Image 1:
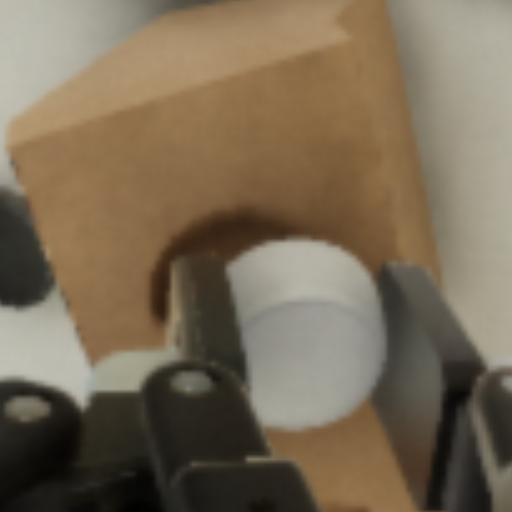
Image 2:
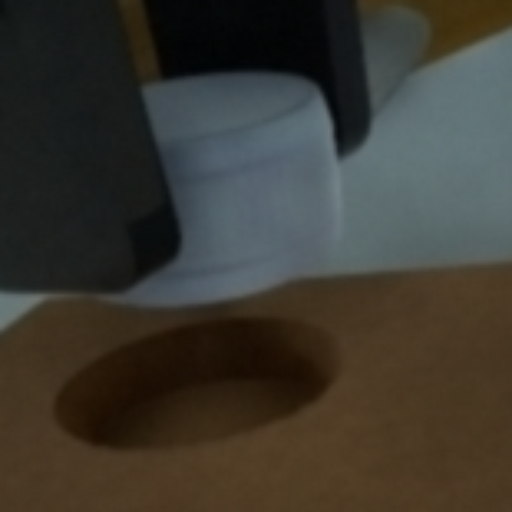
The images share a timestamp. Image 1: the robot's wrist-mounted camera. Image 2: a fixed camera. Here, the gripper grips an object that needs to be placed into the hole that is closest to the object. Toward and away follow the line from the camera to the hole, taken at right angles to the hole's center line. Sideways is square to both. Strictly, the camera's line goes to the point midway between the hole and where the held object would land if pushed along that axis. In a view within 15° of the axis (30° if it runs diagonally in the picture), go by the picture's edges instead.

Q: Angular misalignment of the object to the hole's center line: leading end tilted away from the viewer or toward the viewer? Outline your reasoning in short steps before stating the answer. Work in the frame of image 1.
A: Leading end at (290, 315)
10 mm back along its center line: (299, 354)
If it were straight, that would be at (303, 346)
The difference has a component of 5.9 px away from the viewer
At about 5.7 px/mm, that's 5.9 / 5.7 = 1.0 mm
Its rear end leans asin(1.0 / 10) = 6° that way, so its leading end points toward the viewer
Answer: Toward

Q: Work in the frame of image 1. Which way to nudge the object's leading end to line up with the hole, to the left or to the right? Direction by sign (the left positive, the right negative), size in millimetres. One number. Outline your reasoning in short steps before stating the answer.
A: Leading end at (290, 315), hole at (239, 292)
Gap along the axis ≈ 11.6 mm
Pushed straight in, it lands at (276, 283)
Its miss has a component of 37.5 px to the right
Scale that way ≈ 6.04 px/mm
Offset = 37.5 / 6.04 = 6.2 mm
Answer: 6.2

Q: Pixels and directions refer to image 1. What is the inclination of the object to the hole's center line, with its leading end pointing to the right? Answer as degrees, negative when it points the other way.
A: 6

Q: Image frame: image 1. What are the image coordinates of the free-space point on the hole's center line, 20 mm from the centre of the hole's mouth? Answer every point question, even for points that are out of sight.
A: (260, 351)

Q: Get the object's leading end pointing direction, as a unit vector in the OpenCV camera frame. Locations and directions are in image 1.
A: [-0.01, -0.60, 0.80]

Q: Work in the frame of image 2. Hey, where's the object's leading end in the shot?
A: (199, 243)

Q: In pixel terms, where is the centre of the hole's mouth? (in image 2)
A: (195, 374)

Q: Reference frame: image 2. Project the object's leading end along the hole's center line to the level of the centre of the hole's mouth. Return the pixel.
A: (219, 349)

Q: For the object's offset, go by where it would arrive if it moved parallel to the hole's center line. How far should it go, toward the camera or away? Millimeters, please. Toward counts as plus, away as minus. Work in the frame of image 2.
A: +5.5 mm

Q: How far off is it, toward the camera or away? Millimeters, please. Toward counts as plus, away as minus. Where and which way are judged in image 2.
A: -5.5 mm
